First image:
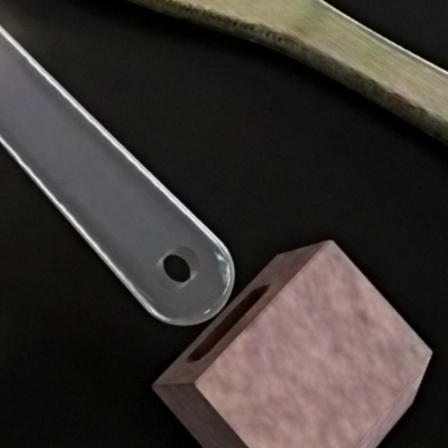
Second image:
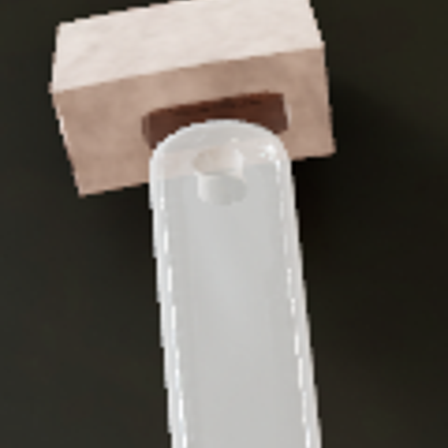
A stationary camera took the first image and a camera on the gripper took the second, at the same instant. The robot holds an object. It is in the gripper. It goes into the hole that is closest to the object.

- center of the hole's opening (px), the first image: (227,323)
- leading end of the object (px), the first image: (219,311)
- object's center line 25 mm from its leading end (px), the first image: (133,223)
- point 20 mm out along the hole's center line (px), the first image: (162,249)
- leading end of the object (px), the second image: (215,130)
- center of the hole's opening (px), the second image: (216,122)
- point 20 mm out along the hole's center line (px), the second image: (223,180)
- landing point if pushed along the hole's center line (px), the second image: (214,122)
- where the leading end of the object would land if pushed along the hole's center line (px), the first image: (228,322)
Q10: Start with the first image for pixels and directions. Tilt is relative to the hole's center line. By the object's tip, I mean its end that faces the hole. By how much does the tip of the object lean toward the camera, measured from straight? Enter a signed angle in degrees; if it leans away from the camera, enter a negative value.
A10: 10°
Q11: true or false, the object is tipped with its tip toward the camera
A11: true
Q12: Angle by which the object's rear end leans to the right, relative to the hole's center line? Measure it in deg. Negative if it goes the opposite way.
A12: -3
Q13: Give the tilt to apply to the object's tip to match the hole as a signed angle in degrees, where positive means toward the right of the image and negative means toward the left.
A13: -3°
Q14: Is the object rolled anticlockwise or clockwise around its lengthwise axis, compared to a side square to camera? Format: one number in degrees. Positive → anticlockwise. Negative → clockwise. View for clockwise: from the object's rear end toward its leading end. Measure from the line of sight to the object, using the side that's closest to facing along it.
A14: +20
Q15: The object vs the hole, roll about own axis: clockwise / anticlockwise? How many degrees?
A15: 3° clockwise
